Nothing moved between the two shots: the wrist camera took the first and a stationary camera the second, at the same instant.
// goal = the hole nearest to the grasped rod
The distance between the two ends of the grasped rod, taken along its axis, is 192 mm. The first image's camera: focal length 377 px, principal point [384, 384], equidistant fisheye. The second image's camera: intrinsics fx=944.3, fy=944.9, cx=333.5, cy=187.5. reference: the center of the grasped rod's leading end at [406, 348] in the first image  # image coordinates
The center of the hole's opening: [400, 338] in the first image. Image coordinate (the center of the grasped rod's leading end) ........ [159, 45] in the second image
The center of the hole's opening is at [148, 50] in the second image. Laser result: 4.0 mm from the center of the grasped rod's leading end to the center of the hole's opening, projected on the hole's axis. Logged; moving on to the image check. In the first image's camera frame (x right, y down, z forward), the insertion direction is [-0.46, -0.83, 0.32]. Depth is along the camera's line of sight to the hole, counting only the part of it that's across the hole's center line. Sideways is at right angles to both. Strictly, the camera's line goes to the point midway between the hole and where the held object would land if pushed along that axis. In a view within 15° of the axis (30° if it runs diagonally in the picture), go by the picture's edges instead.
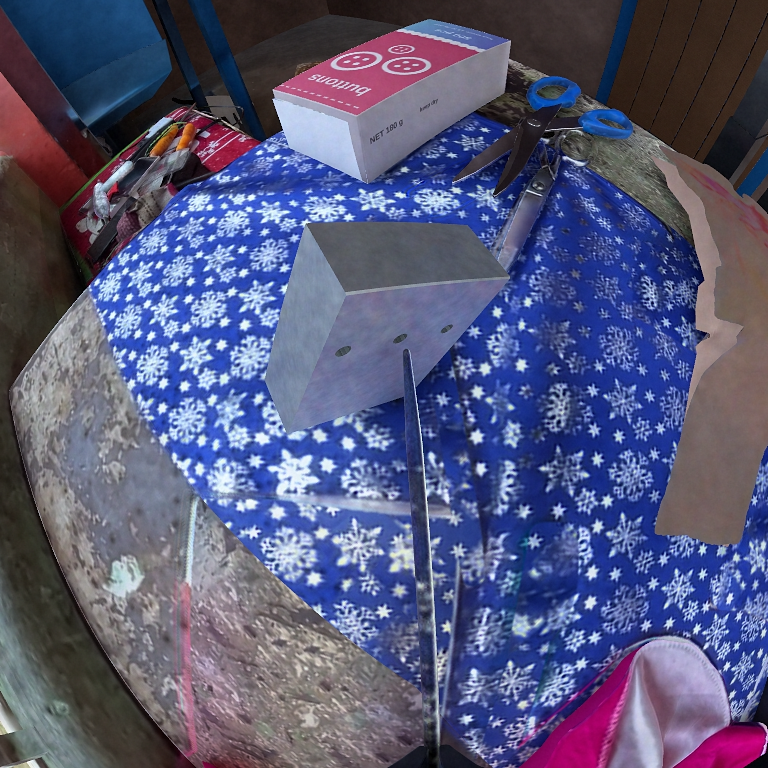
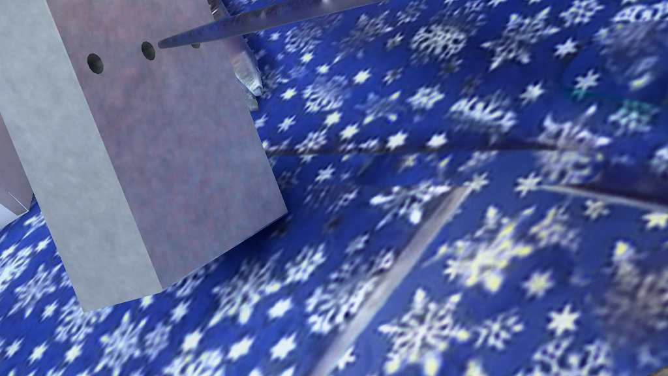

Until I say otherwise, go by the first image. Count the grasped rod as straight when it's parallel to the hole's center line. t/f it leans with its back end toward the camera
true
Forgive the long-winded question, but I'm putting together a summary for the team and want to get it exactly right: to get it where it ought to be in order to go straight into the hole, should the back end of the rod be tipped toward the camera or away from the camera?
Away
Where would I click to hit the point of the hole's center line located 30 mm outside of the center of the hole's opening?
[447, 419]
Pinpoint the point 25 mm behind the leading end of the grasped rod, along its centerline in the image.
[412, 423]
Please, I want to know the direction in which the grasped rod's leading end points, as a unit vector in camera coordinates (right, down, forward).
[-0.05, -0.91, 0.41]
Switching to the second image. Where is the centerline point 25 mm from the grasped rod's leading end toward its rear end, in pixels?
[211, 31]
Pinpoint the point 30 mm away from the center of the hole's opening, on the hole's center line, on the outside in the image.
[240, 10]
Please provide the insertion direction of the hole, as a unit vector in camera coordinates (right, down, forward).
[-0.83, 0.25, 0.49]
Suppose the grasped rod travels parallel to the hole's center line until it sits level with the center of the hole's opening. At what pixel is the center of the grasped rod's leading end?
[147, 50]
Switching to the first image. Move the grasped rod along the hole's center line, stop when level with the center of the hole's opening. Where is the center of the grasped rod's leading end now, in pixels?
[400, 338]
